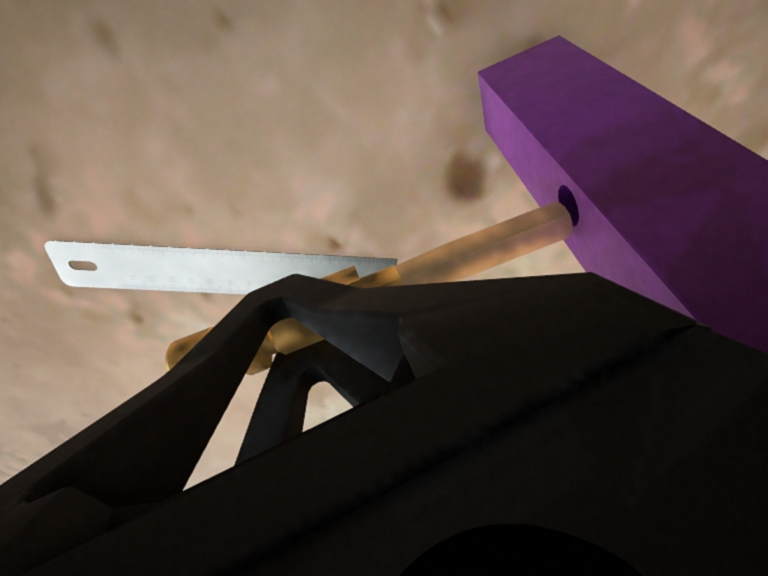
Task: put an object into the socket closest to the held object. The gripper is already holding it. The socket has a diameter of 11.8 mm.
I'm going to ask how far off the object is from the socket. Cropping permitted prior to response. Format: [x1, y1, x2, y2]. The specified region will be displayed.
[400, 130, 610, 340]
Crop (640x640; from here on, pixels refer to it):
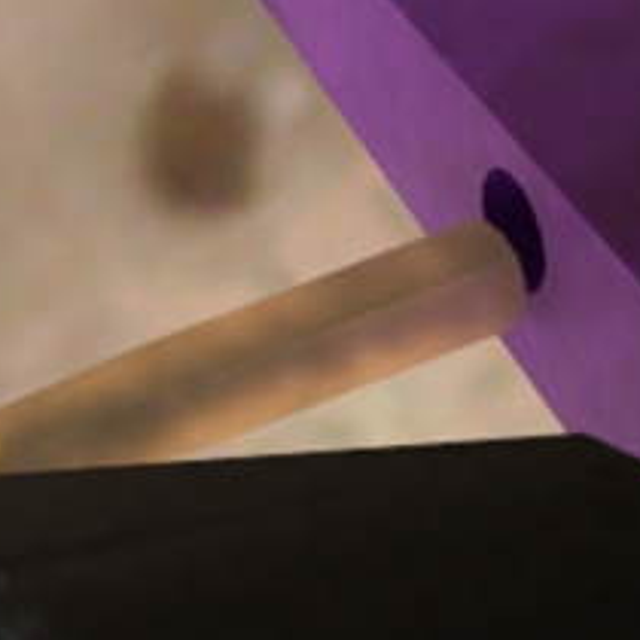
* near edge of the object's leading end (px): (520, 263)
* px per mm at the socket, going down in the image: 11.1
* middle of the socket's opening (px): (512, 231)
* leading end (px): (483, 276)
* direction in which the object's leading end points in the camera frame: [0.93, -0.36, 0.06]
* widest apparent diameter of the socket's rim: 132 px
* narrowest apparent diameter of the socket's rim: 52 px
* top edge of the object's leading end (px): (463, 220)
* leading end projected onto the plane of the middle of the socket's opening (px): (522, 262)
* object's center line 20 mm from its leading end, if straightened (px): (266, 351)
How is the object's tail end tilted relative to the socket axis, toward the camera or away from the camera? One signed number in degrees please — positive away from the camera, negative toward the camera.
-15
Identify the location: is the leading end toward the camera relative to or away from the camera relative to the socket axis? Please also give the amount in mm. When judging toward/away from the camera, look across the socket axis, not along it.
0.0 mm
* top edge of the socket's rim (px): (491, 168)
